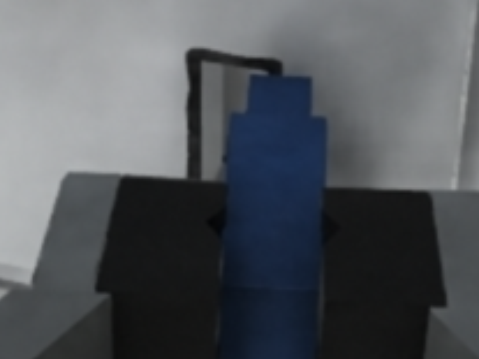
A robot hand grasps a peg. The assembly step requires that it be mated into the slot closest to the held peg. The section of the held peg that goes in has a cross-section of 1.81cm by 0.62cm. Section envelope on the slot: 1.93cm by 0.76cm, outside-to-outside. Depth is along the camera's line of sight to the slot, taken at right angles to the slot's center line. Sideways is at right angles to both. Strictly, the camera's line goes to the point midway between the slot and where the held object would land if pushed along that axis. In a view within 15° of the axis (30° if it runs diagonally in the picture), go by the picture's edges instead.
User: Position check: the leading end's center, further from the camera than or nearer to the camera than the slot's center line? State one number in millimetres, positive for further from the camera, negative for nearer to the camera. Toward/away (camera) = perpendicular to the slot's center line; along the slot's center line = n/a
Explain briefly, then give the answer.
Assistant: Leading end at (277, 149), slot at (233, 143)
Gap along the axis ≈ 2.2 mm
Pushed straight in, it lands at (282, 137)
Its miss has a component of 25.9 px nearer to the camera
Scale that way ≈ 7.57 px/mm
Offset = 25.9 / 7.57 = 3.4 mm
=> -3.4
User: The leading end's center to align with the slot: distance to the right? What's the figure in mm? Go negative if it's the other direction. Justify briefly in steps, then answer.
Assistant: Leading end at (277, 149), slot at (233, 143)
Gap along the axis ≈ 2.2 mm
Pushed straight in, it lands at (282, 137)
Its miss has a component of 42.1 px to the right
Scale that way ≈ 9.5 px/mm
Offset = 42.1 / 9.5 = 4.4 mm
=> -4.4
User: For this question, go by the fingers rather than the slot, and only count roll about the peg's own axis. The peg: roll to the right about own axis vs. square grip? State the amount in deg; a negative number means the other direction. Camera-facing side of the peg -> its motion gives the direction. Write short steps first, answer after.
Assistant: Across its leading end, its midline runs from (247, 147) to (307, 150)
Square in the fingers, that would run from (247, 147) to (307, 150)
So it's rolled about 0°
=> 0
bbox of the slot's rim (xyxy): [198, 60, 270, 221]
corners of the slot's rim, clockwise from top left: (200, 60), (270, 72), (265, 221), (198, 209)
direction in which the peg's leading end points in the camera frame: [0.02, -0.43, 0.90]
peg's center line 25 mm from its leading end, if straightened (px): (205, 320)
